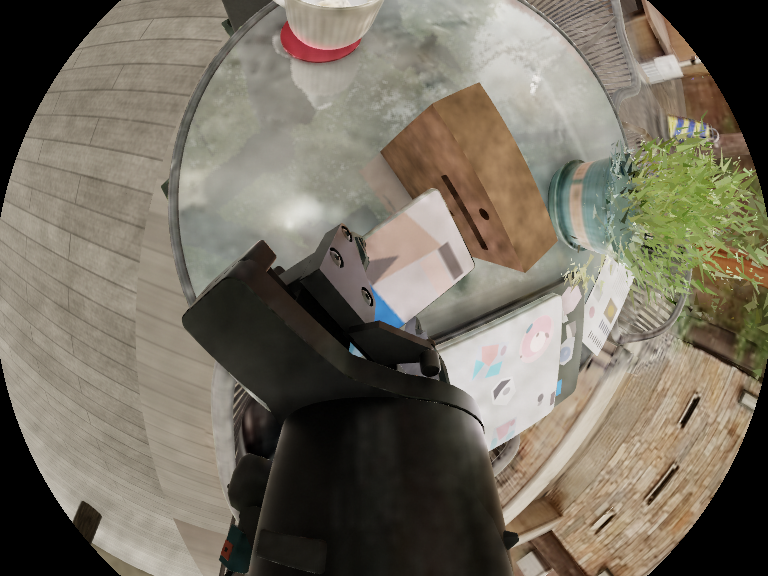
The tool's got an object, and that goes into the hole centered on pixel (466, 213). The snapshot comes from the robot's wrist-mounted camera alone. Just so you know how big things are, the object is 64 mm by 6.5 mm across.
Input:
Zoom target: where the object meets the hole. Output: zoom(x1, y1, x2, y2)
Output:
zoom(280, 60, 540, 320)
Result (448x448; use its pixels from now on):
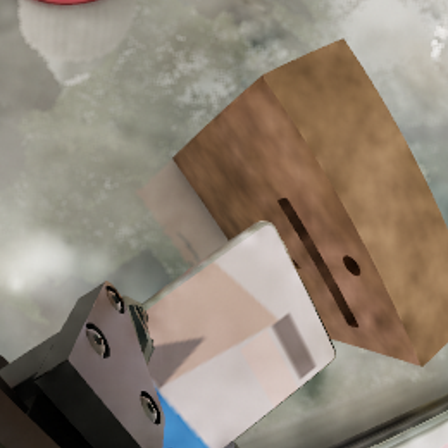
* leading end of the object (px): [304, 290]
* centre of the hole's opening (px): [320, 265]
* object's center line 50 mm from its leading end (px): [200, 370]
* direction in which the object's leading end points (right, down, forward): [0.79, -0.61, 0.05]
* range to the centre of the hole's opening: 20.6 cm
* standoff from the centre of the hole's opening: 22.4 mm
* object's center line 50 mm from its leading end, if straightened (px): [200, 371]
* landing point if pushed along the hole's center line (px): [345, 259]
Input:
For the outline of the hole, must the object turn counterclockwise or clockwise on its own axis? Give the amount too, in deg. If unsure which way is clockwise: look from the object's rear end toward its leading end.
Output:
counterclockwise, 8°
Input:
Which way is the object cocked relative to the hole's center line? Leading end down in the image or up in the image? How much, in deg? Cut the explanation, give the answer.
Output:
0°
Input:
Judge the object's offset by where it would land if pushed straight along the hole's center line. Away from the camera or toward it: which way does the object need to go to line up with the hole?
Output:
away
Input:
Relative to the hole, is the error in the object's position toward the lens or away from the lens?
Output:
Toward the lens
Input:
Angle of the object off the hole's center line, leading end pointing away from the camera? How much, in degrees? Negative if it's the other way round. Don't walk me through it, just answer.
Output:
0
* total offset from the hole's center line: 22.0 mm
